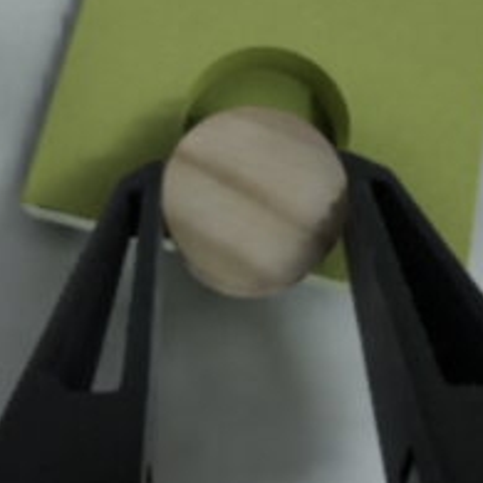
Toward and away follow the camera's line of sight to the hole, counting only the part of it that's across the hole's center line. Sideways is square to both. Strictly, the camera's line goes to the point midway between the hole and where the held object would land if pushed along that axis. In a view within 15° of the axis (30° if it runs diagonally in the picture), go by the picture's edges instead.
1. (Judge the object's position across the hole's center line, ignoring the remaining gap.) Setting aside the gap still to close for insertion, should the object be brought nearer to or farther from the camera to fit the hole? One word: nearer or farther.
farther

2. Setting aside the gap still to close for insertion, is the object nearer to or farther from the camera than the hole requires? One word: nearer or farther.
nearer

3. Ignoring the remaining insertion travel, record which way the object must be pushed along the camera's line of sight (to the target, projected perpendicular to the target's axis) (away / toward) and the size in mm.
Away, 22 mm

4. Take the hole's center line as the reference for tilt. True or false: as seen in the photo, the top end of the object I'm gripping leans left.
True
